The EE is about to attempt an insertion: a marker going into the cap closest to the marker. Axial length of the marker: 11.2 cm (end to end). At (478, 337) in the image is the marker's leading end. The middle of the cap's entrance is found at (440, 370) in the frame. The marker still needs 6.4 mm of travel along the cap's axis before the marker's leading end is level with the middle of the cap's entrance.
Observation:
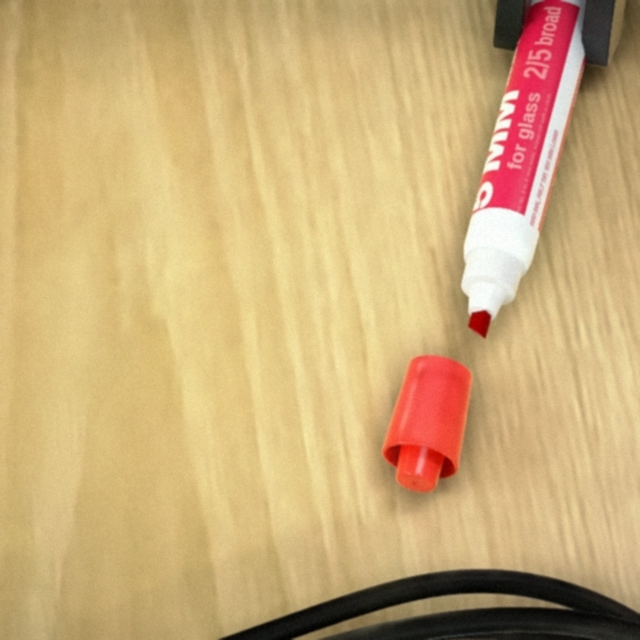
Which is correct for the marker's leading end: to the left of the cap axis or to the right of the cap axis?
right

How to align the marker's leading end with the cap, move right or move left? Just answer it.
left

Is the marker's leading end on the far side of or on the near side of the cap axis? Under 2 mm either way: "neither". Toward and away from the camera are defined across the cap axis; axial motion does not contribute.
near side

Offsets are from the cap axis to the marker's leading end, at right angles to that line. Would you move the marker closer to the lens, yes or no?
No

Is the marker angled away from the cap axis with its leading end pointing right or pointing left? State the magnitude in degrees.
2° left

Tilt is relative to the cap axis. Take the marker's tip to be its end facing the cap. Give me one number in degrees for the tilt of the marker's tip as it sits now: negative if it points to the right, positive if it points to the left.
+2°

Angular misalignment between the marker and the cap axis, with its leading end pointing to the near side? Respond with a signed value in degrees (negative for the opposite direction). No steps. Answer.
4

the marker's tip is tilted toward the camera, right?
yes

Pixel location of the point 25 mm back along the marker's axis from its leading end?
(501, 247)

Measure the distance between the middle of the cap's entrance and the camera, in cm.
44.0 cm

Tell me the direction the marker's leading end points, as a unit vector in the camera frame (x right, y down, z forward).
[-0.26, 0.84, -0.48]

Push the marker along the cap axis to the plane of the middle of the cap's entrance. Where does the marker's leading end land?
(472, 362)
